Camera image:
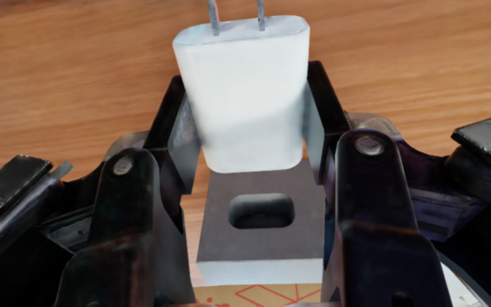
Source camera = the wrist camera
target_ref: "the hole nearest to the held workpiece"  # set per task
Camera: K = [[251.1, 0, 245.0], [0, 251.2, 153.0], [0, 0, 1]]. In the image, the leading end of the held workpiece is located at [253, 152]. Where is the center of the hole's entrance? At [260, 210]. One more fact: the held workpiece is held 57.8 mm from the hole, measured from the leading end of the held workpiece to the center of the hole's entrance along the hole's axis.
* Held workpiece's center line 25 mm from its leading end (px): [247, 98]
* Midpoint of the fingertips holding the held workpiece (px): [247, 89]
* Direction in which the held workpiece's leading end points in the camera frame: [0.11, 0.75, 0.65]
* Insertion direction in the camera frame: [0.10, 0.73, 0.68]
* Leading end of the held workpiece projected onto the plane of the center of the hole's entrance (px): [261, 227]
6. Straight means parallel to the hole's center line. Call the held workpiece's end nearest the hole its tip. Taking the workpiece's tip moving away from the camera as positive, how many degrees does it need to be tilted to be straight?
2°
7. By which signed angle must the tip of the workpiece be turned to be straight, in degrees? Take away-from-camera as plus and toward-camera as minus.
+2°
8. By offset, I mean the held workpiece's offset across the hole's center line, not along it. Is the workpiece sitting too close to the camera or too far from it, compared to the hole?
Too close
